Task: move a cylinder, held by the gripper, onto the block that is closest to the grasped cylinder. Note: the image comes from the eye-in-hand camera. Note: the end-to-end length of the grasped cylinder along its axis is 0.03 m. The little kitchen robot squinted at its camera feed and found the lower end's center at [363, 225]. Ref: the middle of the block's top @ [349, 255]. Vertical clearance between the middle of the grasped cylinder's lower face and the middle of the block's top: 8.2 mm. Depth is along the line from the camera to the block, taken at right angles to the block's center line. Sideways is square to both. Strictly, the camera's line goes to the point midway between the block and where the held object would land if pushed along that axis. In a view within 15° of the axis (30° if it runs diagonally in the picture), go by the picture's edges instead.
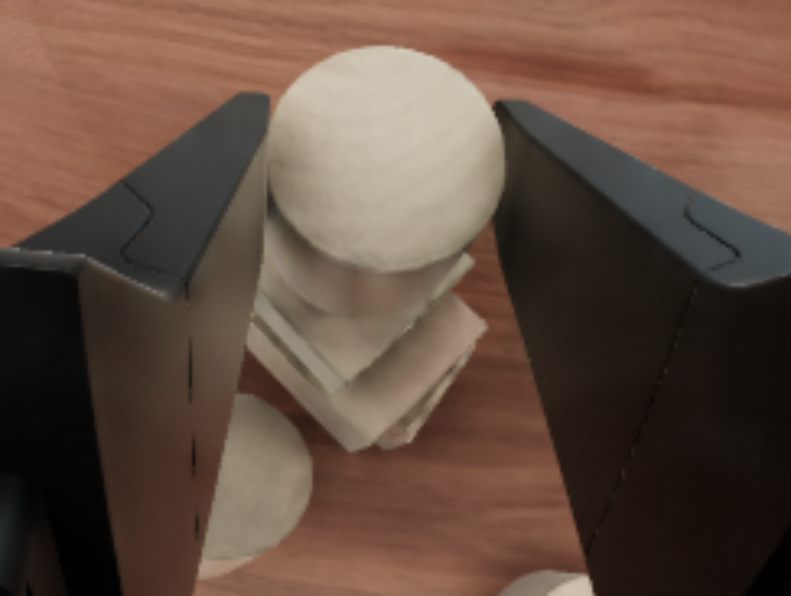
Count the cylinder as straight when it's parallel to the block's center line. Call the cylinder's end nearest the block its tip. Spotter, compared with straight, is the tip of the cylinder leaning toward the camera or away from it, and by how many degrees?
Away from the camera, 2°

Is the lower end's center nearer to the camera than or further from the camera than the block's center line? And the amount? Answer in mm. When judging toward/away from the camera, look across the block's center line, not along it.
2.6 mm further

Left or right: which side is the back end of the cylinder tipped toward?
Left

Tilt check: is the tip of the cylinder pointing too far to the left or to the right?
right

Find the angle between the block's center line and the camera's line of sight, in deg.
18

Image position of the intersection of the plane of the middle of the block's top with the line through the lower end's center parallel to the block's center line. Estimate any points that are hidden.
[355, 241]
